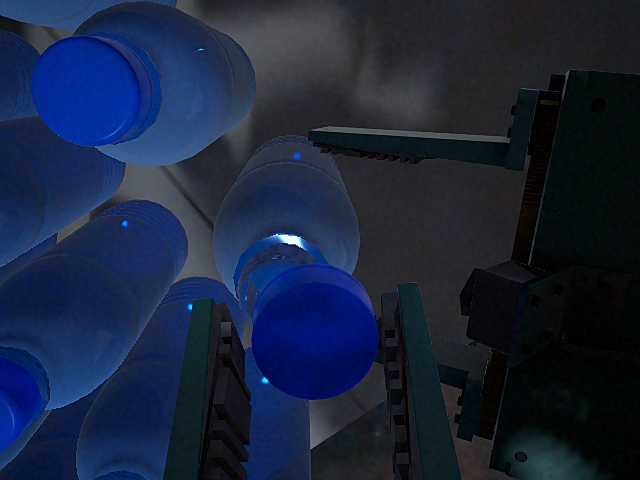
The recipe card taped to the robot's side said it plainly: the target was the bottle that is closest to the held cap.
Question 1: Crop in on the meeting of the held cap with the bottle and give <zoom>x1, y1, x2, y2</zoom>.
<zoom>200, 140, 430, 370</zoom>
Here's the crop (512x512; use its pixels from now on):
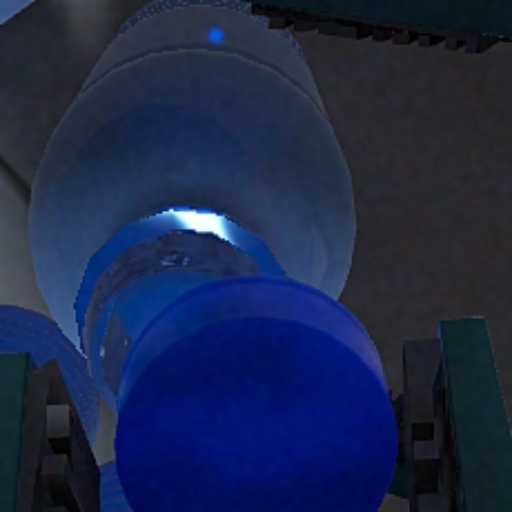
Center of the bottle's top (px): (181, 356)
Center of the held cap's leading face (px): (252, 401)
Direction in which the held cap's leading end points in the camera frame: [-0.04, -0.28, 0.96]
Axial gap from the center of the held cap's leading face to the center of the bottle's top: 29 mm
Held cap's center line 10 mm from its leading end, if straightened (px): (254, 442)
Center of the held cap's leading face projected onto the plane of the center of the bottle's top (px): (249, 311)
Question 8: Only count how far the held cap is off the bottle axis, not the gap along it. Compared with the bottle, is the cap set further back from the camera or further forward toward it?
Further forward
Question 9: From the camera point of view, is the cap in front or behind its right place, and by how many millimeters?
In front, 6 mm
